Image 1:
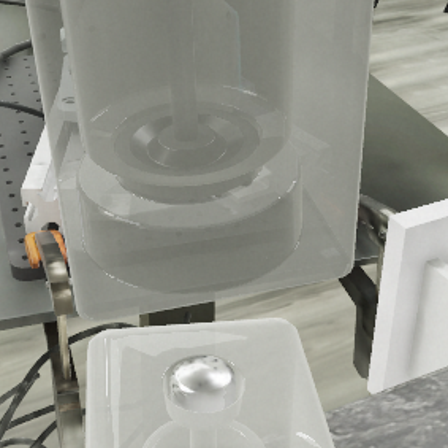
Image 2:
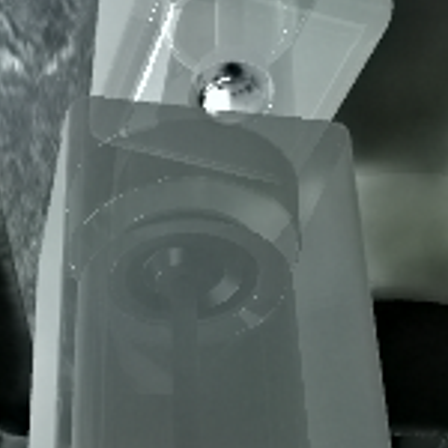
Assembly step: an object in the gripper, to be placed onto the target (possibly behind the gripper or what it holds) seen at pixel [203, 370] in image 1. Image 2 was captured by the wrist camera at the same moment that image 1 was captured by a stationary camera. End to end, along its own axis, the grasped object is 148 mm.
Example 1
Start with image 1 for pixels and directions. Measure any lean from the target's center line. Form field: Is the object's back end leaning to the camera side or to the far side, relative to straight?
The back end leans 3° to the camera side.
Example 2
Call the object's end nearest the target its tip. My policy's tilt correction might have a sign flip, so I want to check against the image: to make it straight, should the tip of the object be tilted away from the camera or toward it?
The tip should be tilted toward the camera.
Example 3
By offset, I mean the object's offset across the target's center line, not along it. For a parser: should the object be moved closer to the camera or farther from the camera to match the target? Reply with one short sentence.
It should be moved closer to the camera.
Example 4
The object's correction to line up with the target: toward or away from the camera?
Toward
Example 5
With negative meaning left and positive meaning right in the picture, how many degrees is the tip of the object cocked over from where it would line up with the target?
2°
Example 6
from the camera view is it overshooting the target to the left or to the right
to the left
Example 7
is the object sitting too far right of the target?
no
